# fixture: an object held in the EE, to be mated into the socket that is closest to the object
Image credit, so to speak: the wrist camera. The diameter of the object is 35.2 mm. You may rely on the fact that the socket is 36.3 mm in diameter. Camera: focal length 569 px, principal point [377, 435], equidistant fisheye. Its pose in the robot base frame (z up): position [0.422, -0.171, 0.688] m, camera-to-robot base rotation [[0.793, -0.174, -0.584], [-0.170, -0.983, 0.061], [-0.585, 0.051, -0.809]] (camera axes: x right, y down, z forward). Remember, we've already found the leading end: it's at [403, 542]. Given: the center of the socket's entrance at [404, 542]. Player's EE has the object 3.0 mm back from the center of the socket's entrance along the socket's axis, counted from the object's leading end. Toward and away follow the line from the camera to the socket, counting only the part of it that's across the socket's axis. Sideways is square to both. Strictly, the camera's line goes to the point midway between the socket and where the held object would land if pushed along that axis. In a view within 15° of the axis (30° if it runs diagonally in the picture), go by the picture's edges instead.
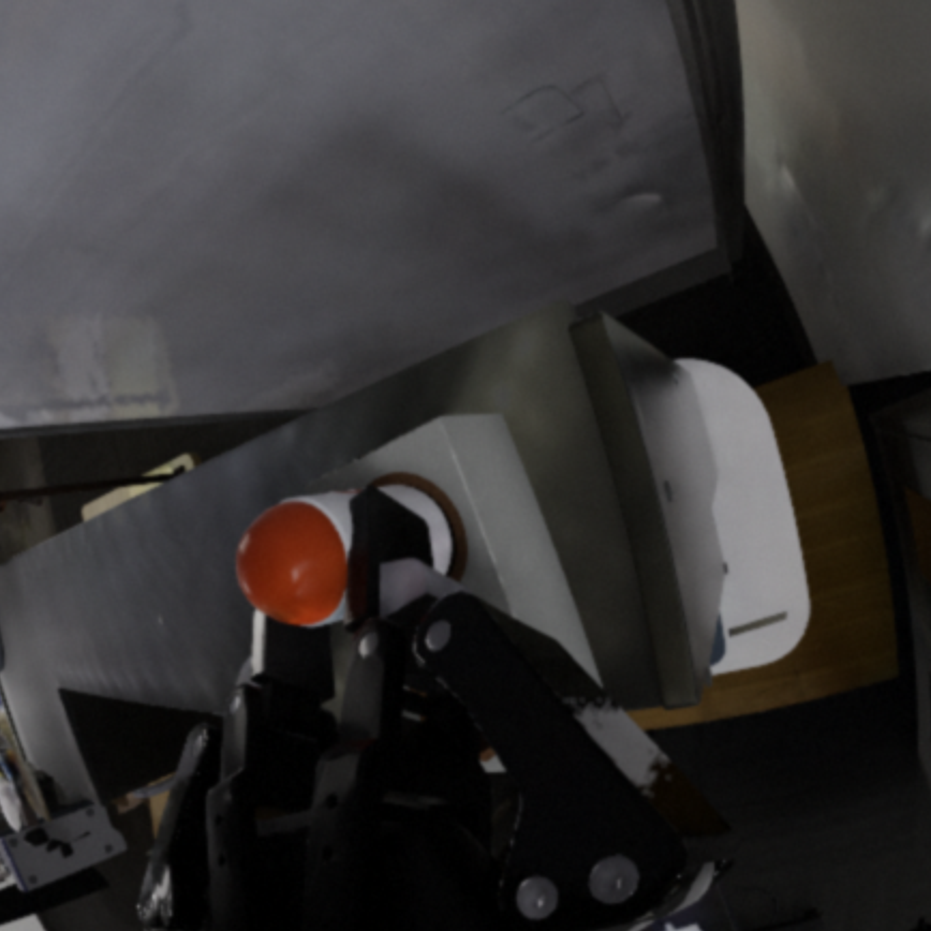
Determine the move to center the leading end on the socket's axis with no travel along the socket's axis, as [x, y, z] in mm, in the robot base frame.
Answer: [-1.7, -0.5, 0.0]
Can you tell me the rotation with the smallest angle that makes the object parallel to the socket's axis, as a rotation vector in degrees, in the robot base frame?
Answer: [5, -2, 0]
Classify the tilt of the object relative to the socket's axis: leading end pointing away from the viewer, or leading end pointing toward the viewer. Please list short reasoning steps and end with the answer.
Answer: If it were straight, the object would be seen about 36° from end-on
It's seen about 33° from end-on
Its back end leans 36 - 33 = 3° toward the viewer, so its leading end points away from the viewer
Final answer: away
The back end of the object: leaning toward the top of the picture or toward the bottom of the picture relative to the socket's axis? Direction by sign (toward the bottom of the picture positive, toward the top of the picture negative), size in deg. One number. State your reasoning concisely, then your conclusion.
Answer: Leading end at [403, 542]
50 mm back along its center line: [287, 565]
If it were straight, that would be at [285, 584]
The difference has a component of 17.6 px toward the top of the picture
At about 4.26 px/mm, that's 17.6 / 4.26 = 4.1 mm
Its back end leans asin(4.1 / 50) = 5° that way, so its leading end points toward the bottom of the picture
Final answer: -5
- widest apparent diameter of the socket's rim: 117 px
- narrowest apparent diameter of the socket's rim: 95 px
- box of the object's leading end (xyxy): [357, 485, 454, 598]
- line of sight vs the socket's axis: 36°
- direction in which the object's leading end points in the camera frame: [0.57, 0.05, 0.82]
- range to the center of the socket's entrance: 17.6 cm
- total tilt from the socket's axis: 6°
